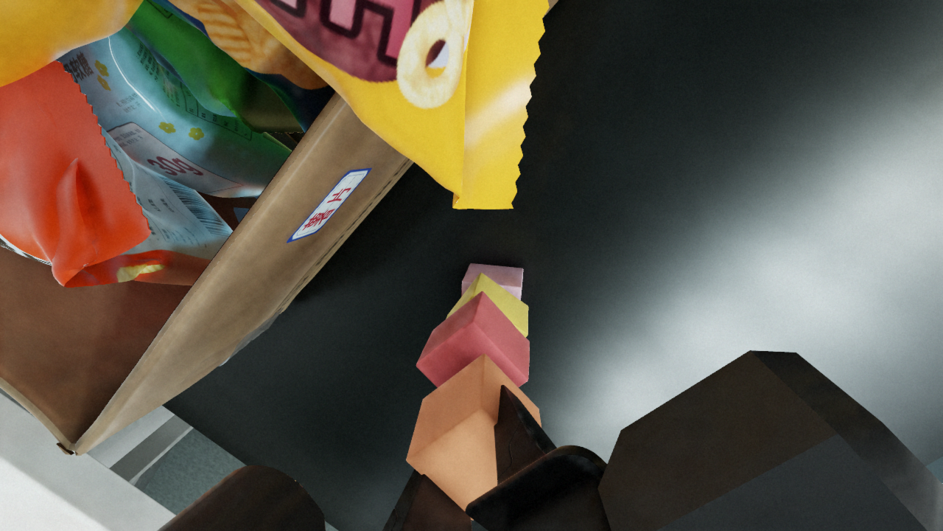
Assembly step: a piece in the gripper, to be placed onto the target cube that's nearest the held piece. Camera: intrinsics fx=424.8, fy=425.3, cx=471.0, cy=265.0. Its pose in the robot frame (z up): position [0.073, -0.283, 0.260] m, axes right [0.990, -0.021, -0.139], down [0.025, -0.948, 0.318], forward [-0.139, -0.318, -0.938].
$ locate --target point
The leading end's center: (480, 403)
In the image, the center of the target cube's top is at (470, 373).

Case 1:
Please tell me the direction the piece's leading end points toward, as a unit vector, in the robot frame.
[-0.08, 0.00, -1.00]
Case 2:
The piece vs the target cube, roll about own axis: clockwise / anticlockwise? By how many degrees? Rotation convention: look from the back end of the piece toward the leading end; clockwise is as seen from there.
clockwise, 1°
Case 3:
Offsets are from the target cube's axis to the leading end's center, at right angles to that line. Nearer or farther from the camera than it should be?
farther
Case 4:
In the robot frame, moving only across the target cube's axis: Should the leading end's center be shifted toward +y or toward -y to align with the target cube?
+y
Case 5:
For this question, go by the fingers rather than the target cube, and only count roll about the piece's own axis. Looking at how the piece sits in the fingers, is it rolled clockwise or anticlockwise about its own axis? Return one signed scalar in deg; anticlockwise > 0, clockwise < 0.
0
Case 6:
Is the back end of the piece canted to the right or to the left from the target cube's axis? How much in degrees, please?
right, 4°
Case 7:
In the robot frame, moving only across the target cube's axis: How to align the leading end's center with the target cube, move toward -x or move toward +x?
-x
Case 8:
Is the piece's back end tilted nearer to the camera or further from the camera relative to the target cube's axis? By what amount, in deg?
nearer, 1°
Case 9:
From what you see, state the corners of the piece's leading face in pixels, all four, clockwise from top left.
(422, 398), (484, 351), (539, 408), (476, 451)
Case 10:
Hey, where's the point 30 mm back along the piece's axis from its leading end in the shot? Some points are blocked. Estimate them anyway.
(476, 456)
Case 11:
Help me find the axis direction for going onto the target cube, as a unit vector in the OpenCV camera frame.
[0.14, -0.32, 0.94]
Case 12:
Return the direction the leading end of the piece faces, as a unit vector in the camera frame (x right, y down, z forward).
[0.06, -0.32, 0.95]
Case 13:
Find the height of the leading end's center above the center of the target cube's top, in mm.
9.0 mm
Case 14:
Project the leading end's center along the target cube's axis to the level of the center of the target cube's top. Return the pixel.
(482, 390)
